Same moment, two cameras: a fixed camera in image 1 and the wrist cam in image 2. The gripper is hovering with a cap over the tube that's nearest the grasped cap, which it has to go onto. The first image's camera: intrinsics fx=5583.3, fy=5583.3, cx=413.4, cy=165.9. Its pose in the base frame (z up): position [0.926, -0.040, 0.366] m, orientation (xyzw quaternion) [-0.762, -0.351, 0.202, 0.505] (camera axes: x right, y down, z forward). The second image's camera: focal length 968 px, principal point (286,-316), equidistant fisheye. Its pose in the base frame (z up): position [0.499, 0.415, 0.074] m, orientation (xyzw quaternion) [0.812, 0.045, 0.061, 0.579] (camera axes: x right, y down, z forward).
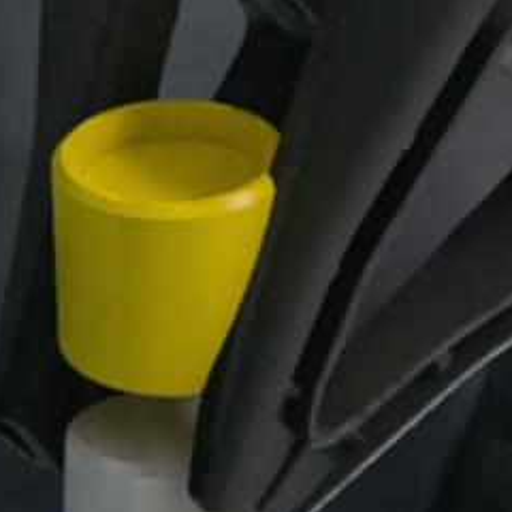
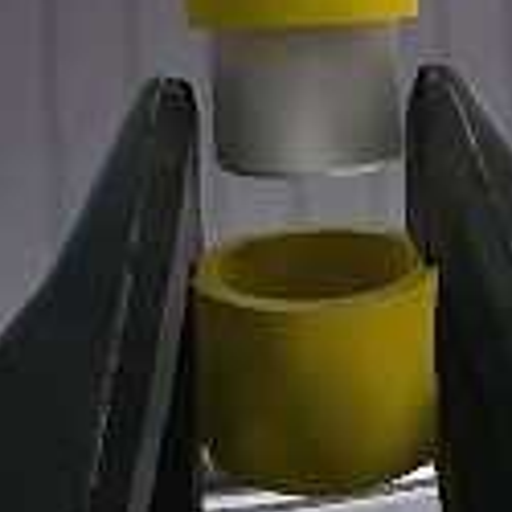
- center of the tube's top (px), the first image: (156,428)
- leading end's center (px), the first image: (177,334)
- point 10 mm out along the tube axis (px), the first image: (159,345)
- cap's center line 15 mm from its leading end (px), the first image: (174,213)
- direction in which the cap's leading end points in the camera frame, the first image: [0.00, 0.88, 0.48]
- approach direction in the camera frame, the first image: [-0.05, 0.91, 0.41]
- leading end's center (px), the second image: (314,262)
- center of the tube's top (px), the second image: (309,164)
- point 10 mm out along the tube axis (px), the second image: (313,253)
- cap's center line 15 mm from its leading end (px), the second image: (322,385)
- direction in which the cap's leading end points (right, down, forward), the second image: [-0.06, -0.97, 0.23]
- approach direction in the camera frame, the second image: [-0.05, -0.95, 0.32]
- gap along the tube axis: 10.2 mm
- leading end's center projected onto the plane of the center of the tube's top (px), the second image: (309,169)
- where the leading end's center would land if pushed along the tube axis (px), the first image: (175,419)
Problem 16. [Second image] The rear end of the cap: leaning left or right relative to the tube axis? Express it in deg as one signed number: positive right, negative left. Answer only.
0.7
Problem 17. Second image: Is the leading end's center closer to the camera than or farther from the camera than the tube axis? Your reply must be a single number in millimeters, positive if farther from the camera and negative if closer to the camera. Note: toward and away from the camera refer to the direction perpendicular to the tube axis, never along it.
-3.0
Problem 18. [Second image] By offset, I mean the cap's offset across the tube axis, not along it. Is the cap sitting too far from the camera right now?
No
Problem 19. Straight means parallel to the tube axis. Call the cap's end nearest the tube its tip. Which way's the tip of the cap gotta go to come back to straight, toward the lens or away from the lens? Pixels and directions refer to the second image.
Away
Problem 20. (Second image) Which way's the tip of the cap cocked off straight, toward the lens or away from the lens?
Toward
